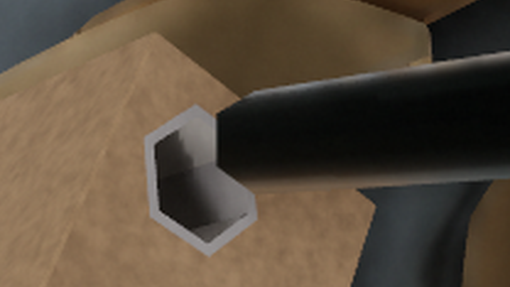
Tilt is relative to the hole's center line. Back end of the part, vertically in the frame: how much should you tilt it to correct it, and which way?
7°, up
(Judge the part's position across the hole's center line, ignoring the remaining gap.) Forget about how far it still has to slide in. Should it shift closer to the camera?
No
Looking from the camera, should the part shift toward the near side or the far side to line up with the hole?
Far side
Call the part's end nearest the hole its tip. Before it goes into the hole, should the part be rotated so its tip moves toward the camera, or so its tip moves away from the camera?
It should be rotated so its tip moves toward the camera.
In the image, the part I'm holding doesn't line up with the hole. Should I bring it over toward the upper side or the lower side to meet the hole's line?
lower
